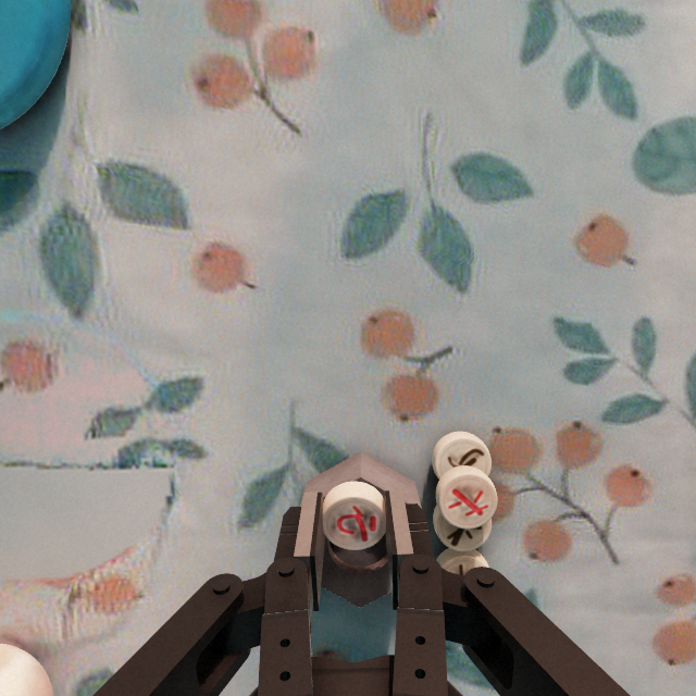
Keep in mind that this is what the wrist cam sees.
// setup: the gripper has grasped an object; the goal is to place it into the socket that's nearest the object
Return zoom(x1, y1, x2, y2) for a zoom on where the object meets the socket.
zoom(250, 380, 490, 620)
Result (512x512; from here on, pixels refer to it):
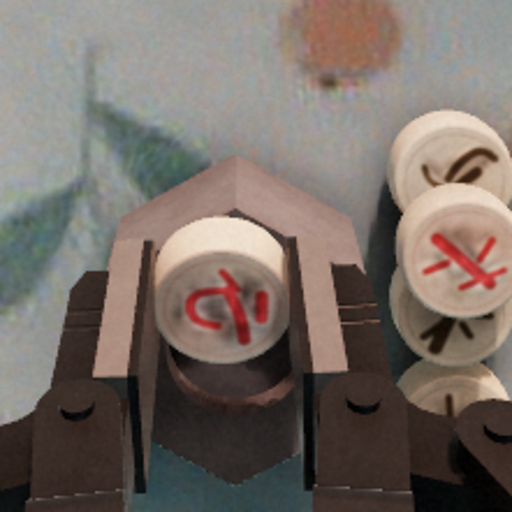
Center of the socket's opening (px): (235, 349)
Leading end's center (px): (222, 272)
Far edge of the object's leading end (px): (221, 328)
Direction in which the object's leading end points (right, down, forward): [0.01, -0.34, 0.94]
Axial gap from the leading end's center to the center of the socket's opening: 5.1 mm
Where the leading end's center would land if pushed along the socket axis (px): (222, 261)
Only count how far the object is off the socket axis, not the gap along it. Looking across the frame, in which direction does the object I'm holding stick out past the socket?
To the left.
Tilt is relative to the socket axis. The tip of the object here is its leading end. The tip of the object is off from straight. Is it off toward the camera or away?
toward
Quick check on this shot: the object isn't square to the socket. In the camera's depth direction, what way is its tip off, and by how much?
Toward the camera, 12°
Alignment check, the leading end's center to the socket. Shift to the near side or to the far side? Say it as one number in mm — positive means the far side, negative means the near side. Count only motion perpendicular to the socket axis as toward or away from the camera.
17.3
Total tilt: 12°
